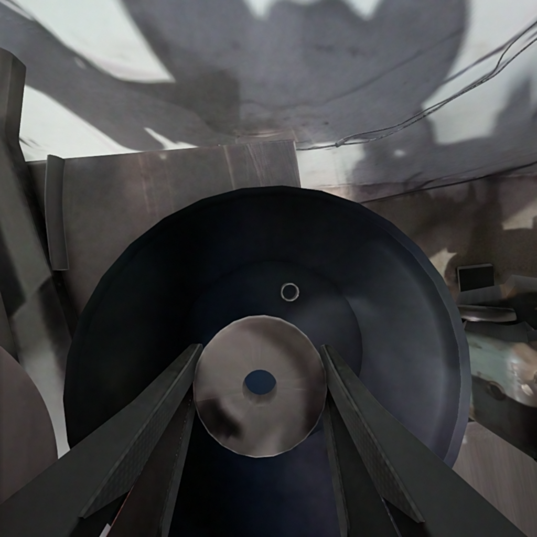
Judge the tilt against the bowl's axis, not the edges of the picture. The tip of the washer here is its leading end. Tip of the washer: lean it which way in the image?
Left
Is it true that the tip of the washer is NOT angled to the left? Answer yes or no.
yes
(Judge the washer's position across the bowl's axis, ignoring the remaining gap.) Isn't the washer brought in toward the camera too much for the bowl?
Yes
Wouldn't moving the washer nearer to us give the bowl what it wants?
No
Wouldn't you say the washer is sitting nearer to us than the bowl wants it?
Yes
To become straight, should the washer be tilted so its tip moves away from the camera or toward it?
It should be tilted so its tip moves toward the camera.
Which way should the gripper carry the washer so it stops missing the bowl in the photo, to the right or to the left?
It should carry it to the right.
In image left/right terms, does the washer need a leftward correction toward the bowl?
No
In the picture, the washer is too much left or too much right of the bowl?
Too much left
